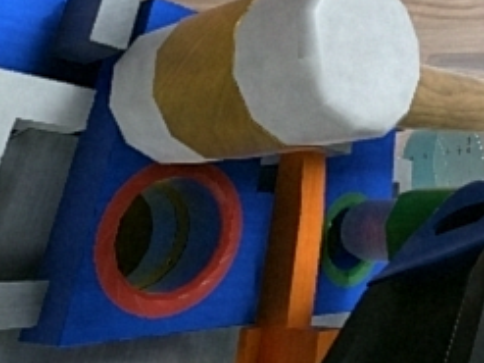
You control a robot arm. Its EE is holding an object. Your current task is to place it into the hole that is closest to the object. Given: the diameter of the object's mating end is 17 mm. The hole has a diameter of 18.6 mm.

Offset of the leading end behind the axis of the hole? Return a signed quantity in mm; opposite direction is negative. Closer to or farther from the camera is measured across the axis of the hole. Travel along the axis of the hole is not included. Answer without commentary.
-2.6

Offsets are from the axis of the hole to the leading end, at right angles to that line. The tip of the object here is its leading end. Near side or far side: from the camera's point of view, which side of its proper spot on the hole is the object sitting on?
Near side

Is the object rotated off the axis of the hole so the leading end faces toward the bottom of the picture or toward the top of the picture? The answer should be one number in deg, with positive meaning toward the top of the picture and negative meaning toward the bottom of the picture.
3

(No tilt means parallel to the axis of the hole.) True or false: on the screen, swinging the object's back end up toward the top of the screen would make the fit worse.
False

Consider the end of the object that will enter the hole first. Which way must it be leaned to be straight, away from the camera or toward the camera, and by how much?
Toward the camera, 8°
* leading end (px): (359, 228)
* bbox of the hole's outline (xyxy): [328, 204, 373, 273]
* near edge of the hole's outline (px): (327, 239)
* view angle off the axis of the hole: 47°

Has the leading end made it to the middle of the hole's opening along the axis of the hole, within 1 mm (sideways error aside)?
no
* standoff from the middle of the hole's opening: 5.5 mm
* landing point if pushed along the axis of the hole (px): (346, 228)
